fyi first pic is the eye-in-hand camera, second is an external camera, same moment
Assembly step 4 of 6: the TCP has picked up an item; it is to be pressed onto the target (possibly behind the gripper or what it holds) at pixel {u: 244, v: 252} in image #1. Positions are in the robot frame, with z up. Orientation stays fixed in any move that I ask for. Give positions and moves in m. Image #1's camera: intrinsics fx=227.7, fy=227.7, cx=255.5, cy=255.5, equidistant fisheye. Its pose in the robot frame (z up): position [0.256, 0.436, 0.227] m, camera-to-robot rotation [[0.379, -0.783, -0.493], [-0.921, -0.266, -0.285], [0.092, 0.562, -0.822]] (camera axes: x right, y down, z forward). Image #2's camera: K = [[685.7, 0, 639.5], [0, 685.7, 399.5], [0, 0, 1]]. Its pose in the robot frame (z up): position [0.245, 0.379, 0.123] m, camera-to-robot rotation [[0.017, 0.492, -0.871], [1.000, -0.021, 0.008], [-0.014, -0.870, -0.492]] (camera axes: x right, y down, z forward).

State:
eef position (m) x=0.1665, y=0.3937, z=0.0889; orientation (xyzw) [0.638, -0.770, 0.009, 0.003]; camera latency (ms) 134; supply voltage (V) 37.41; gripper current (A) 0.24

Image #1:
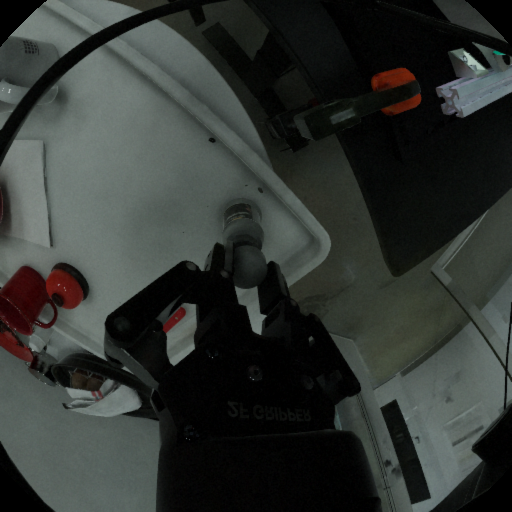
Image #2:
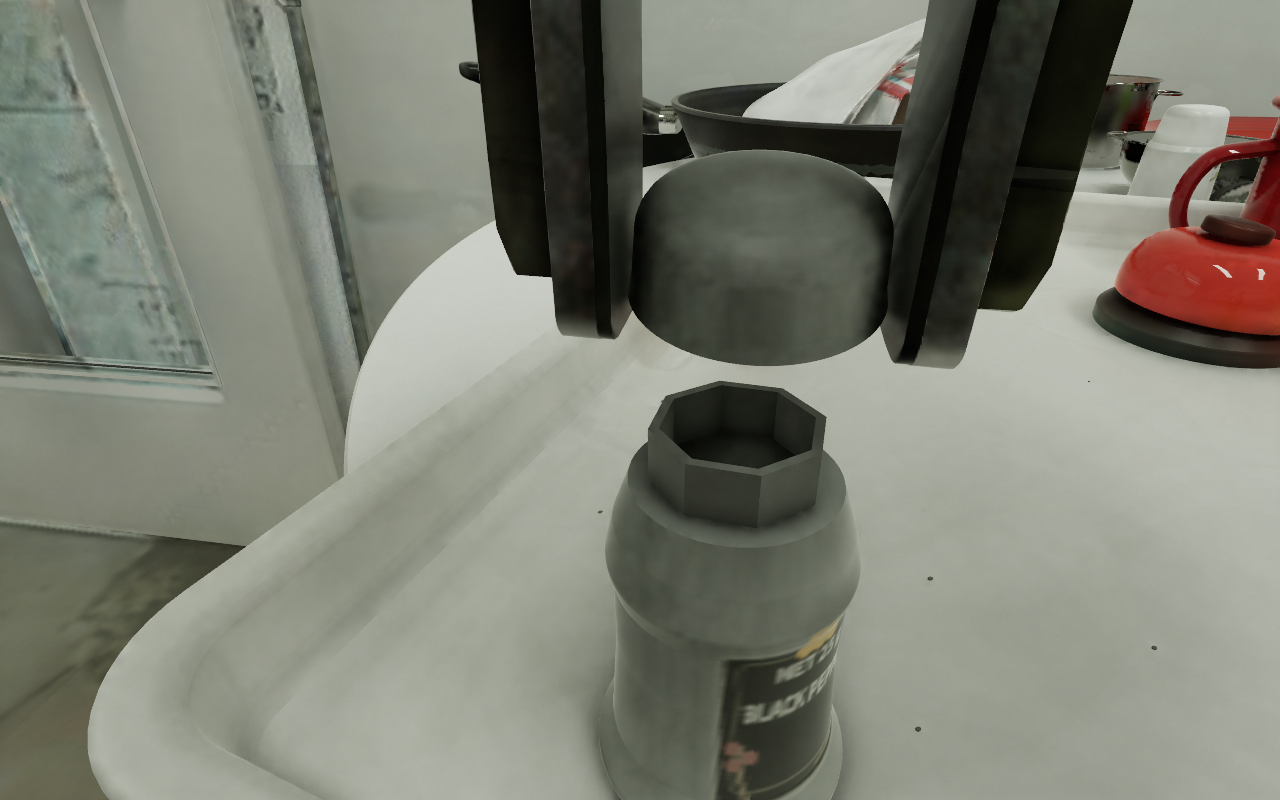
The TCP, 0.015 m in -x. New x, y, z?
x=0.1515, y=0.3937, z=0.0889
